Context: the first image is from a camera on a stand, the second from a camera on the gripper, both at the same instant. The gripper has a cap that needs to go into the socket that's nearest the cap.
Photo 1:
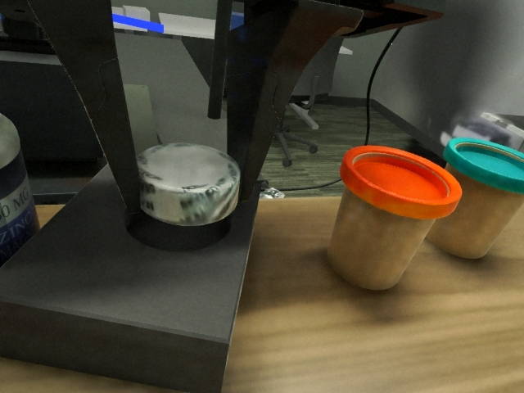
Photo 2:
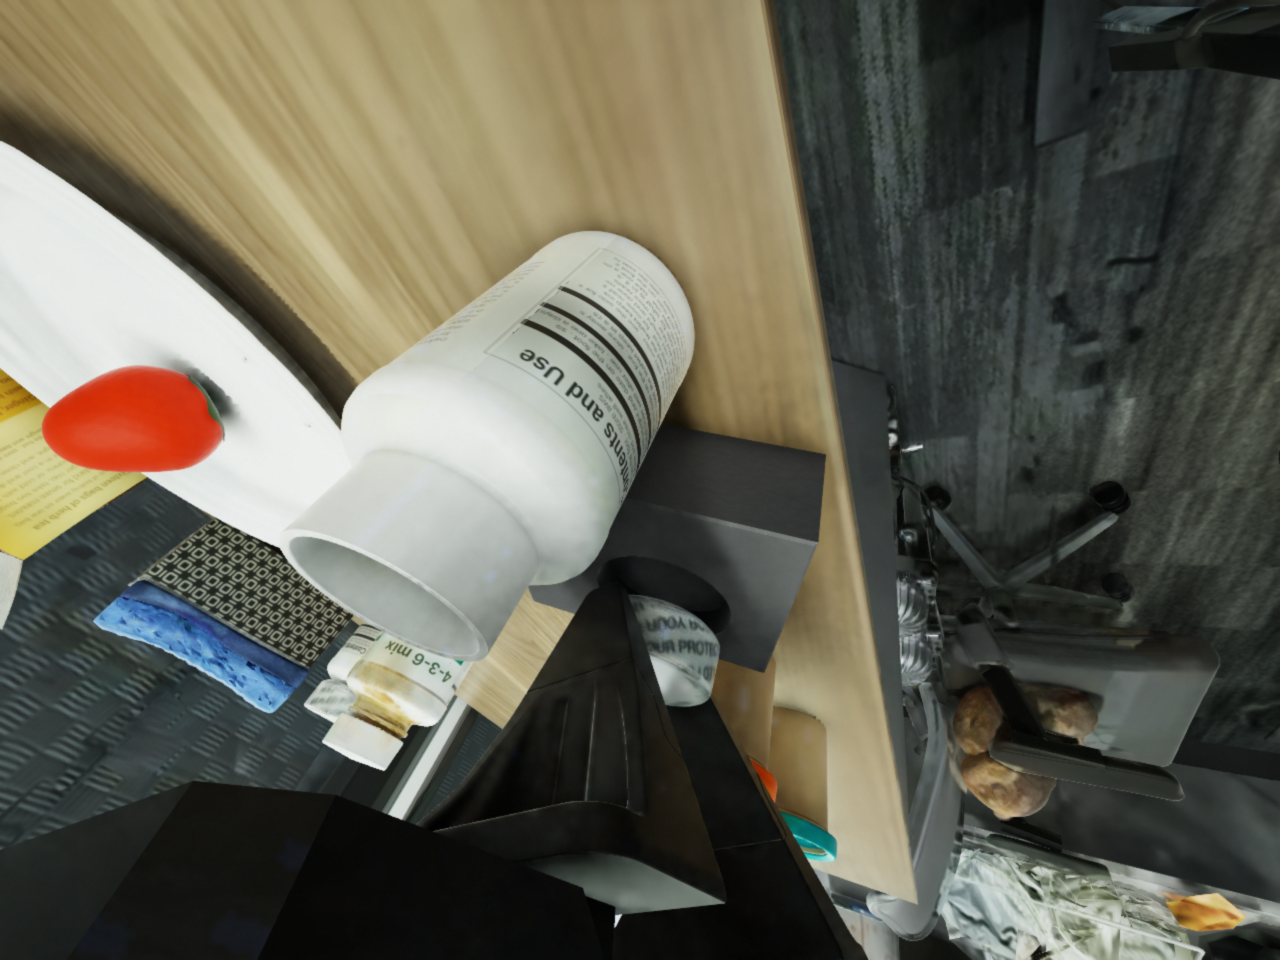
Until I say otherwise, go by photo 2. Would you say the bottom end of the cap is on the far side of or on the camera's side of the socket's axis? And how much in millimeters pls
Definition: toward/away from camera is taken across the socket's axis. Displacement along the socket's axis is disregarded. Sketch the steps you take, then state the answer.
Photo 2: leading end at (656, 626), socket at (661, 599)
Photo 1: leading end at (187, 199), socket at (180, 214)
Let g be the gap along the axis, d the offset away from photo 2's camera, and s the offset to the right in photo 2
s ≈ 1.2 mm
In photo 2 it looks 7.9 mm out along the axis: 0.89 g + 0.46 d = 7.9
In photo 1 it looks 2.8 mm across the axis (right is positive): 0.91 d + 0.42 s = 2.8
Solving: g = 7.6 mm, d = 2.5 mm
Answer: 2.5 mm to the far side
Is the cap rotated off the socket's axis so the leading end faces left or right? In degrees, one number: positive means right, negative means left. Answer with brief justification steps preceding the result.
Leading end at (656, 626)
10 mm back along its center line: (647, 657)
If it were straight, that would be at (646, 657)
The difference has a component of 1.3 px right
At about 3.48 px/mm, that's 1.3 / 3.48 = 0.4 mm
Its rear end leans asin(0.4 / 10) = 2° that way, so its leading end points left
Answer: -2
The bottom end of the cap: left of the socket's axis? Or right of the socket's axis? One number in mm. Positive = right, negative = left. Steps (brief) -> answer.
Leading end at (656, 626), socket at (661, 599)
Gap along the axis ≈ 7.6 mm
Pushed straight in, it lands at (663, 604)
Its miss has a component of 3.9 px right
Scale that way ≈ 3.21 px/mm
Offset = 3.9 / 3.21 = 1.2 mm
Answer: 1.2
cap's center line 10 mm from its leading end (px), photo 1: (189, 177)
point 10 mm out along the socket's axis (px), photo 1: (180, 194)
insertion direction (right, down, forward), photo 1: [-0.15, 0.82, 0.54]
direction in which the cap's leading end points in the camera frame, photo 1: [-0.16, 0.84, 0.51]
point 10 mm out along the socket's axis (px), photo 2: (651, 628)
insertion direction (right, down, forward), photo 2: [0.33, -0.69, 0.65]
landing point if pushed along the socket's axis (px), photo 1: (187, 214)
